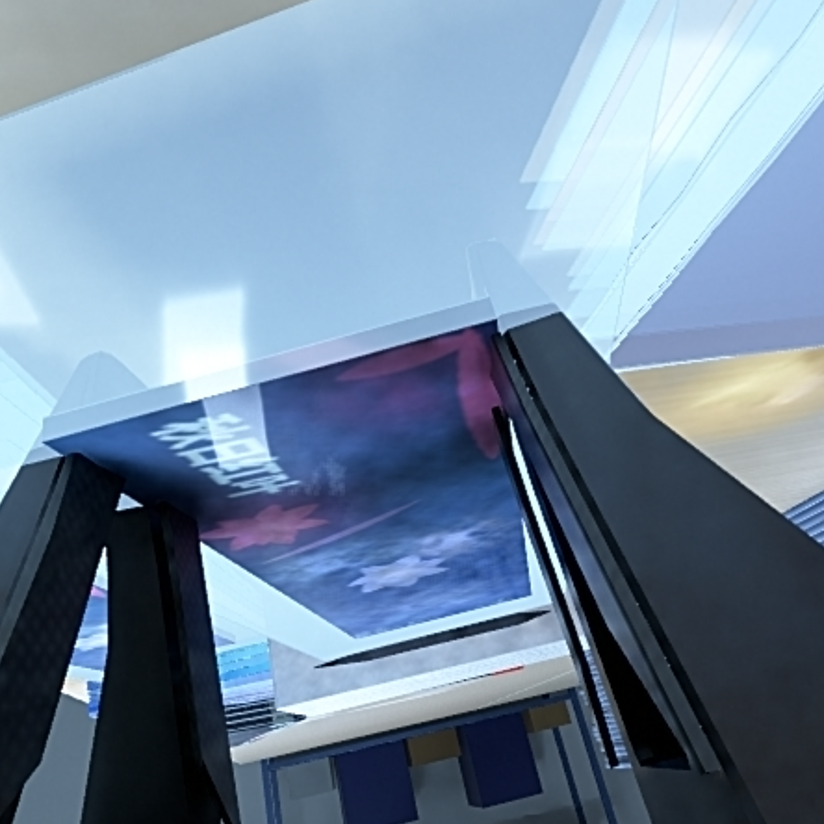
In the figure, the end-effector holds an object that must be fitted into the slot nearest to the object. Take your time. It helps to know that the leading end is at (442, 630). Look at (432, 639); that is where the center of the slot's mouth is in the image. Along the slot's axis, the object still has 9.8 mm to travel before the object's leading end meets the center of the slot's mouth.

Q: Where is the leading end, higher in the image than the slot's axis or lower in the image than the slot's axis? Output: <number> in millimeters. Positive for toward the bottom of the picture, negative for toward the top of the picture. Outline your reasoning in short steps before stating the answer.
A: Leading end at (442, 630), slot at (432, 639)
Gap along the axis ≈ 9.8 mm
Pushed straight in, it lands at (442, 635)
Its miss has a component of 4.1 px toward the top of the picture
Scale that way ≈ 3.42 px/mm
Offset = 4.1 / 3.42 = 1.2 mm
=> -1.2
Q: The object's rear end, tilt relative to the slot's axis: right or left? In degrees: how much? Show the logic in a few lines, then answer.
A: Leading end at (442, 630)
50 mm back along its center line: (418, 598)
If it were straight, that would be at (439, 602)
The difference has a component of 20.3 px left
At about 4.17 px/mm, that's 20.3 / 4.17 = 4.9 mm
Its rear end leans asin(4.9 / 50) = 6° that way, so its leading end points right
=> Left, 6 degrees
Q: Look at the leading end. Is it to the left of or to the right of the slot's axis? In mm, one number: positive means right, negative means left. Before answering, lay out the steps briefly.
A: Leading end at (442, 630), slot at (432, 639)
Gap along the axis ≈ 9.8 mm
Pushed straight in, it lands at (442, 635)
Its miss has a component of 10.3 px right
Scale that way ≈ 3.21 px/mm
Offset = 10.3 / 3.21 = 3.2 mm
=> 3.2
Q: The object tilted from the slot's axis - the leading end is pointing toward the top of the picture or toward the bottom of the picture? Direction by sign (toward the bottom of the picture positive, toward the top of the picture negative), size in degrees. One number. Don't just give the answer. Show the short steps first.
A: Leading end at (442, 630)
50 mm back along its center line: (418, 598)
If it were straight, that would be at (439, 602)
The difference has a component of 4.1 px toward the top of the picture
At about 4.34 px/mm, that's 4.1 / 4.34 = 0.9 mm
Its rear end leans asin(0.9 / 50) = 1° that way, so its leading end points toward the bottom of the picture
=> 1
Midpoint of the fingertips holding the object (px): (292, 335)
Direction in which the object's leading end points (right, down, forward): [0.19, 0.49, 0.85]
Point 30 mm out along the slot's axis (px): (429, 625)
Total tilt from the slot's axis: 6 degrees
